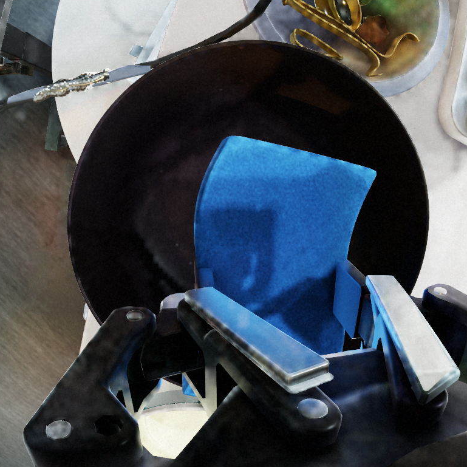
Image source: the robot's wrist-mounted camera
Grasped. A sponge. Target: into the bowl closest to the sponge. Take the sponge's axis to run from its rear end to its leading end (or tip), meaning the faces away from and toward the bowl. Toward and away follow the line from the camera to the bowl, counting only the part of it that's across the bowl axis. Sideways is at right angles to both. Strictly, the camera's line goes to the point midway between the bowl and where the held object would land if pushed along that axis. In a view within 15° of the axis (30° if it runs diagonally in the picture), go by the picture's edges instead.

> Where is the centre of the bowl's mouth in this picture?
x=259, y=237
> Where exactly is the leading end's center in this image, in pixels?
x=268, y=276
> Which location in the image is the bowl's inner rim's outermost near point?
x=161, y=67
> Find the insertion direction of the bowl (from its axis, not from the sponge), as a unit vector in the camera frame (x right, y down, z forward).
[-0.02, -0.23, 0.97]
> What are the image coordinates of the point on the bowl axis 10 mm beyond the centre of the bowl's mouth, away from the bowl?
x=263, y=243
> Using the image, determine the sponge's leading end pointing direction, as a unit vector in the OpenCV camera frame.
[-0.07, -0.21, 0.98]
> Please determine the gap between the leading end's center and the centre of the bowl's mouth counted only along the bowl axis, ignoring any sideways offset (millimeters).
3.2 mm
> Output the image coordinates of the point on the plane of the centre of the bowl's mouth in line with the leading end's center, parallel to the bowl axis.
x=267, y=274
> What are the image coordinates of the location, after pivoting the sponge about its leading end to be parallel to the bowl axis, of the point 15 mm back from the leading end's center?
x=274, y=289
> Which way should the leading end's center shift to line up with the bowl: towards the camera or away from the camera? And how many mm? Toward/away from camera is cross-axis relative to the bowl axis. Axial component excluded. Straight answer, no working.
Towards, 16.7 mm
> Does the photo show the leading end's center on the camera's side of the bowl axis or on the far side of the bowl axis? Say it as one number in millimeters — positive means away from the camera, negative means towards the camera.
16.7
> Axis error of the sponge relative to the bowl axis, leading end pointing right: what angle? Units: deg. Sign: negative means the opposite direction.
-3
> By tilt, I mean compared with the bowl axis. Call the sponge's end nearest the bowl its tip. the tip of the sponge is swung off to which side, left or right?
left
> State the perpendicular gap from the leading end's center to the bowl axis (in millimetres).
17.4 mm
